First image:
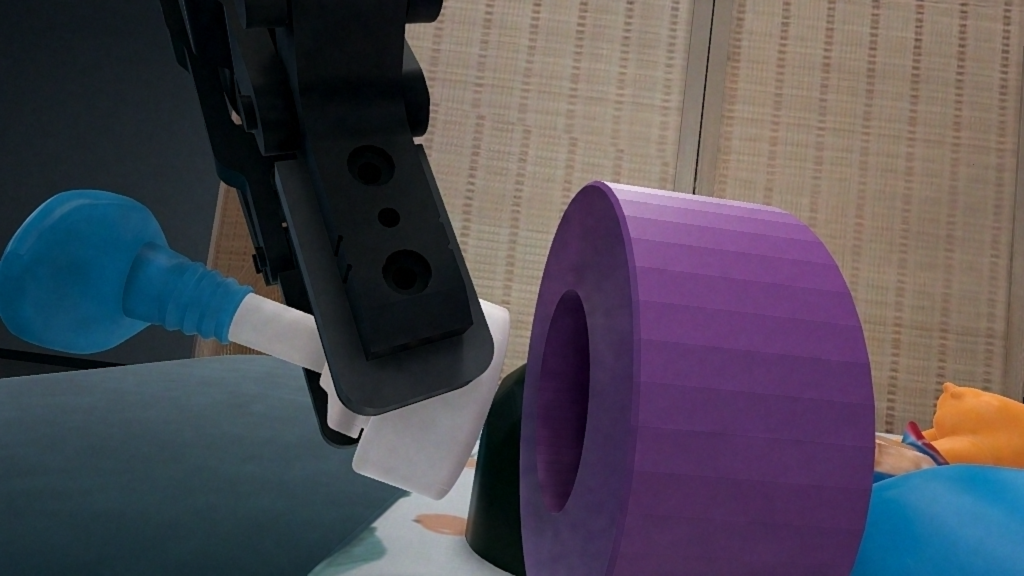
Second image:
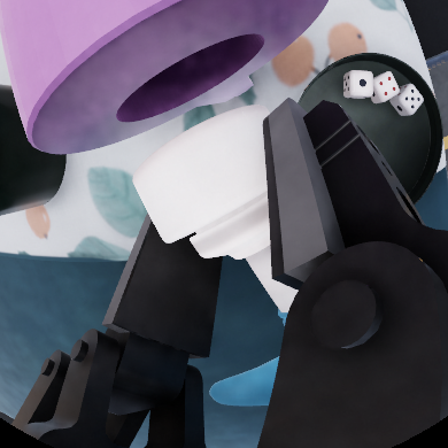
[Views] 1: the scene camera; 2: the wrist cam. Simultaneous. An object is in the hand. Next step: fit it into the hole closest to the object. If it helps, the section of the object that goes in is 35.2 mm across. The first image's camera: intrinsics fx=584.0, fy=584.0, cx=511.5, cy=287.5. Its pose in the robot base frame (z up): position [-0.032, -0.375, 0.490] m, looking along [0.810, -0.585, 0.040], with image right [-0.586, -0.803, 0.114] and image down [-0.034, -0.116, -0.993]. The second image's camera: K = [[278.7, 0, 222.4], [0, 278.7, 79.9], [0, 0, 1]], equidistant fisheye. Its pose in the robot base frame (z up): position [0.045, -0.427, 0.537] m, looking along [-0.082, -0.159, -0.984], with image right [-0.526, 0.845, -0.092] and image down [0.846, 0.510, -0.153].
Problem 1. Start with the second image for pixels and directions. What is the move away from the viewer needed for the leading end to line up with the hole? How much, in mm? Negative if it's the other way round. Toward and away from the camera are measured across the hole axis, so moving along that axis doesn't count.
-3.9
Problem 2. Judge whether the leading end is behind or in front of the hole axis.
behind
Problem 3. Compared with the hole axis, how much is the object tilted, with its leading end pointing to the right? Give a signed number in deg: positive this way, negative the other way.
-1
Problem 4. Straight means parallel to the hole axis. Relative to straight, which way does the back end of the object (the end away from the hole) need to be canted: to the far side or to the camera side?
Far side
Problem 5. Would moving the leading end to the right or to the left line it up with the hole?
right
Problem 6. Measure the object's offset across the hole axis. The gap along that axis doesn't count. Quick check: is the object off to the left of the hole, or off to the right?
It's off to the left.
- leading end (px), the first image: (472, 401)
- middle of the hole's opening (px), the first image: (558, 396)
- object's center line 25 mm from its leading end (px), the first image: (336, 352)
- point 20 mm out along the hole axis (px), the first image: (441, 385)
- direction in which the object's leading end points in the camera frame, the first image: [0.91, 0.37, 0.17]
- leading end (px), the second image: (202, 149)
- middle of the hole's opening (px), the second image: (193, 82)
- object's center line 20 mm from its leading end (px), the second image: (247, 224)
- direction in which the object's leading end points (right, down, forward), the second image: [-0.50, -0.75, 0.42]
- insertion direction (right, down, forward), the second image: [-0.49, -0.85, 0.18]
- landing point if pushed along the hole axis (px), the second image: (173, 97)
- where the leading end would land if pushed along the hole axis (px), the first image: (549, 408)
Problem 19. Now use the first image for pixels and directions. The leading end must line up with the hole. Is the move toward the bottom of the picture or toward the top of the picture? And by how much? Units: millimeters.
2.1 mm up
